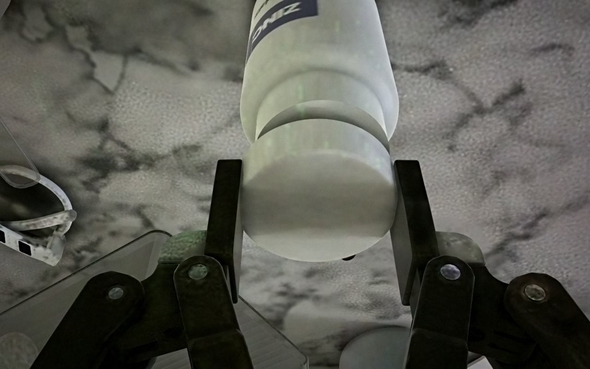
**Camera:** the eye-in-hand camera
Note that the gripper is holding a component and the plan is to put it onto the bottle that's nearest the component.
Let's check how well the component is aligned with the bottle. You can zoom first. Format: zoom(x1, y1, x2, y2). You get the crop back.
zoom(200, 20, 460, 280)
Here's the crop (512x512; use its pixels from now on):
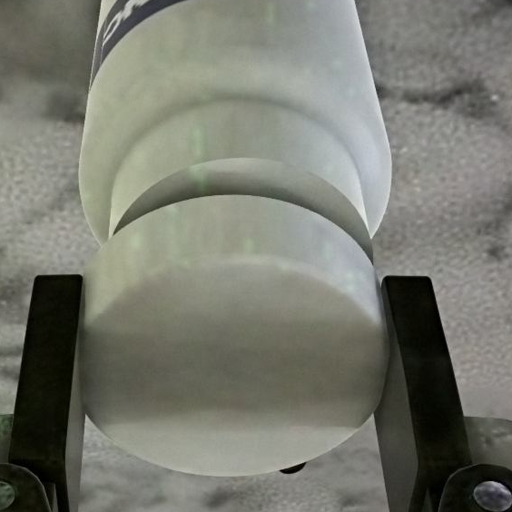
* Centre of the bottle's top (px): (239, 272)
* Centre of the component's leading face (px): (228, 314)
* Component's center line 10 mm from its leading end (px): (230, 361)
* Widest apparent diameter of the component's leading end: 307 px
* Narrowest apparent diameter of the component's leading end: 222 px
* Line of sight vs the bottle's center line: 37°
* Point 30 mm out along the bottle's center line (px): (247, 407)
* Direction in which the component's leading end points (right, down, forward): [-0.01, -0.69, 0.72]
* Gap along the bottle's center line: 3 mm
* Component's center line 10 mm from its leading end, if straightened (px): (230, 357)
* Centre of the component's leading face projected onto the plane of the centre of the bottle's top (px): (227, 302)
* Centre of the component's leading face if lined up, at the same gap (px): (240, 284)
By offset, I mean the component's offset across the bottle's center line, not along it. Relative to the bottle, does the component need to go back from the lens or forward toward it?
Forward toward the lens, 6 mm.
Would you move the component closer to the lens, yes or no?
Yes
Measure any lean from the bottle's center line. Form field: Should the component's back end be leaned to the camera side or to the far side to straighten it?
The back end should be leaned 4° to the camera side.
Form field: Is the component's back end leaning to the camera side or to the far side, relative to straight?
The back end leans 4° to the far side.
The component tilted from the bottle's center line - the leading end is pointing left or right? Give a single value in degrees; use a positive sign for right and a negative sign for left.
0
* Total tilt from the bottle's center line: 4°
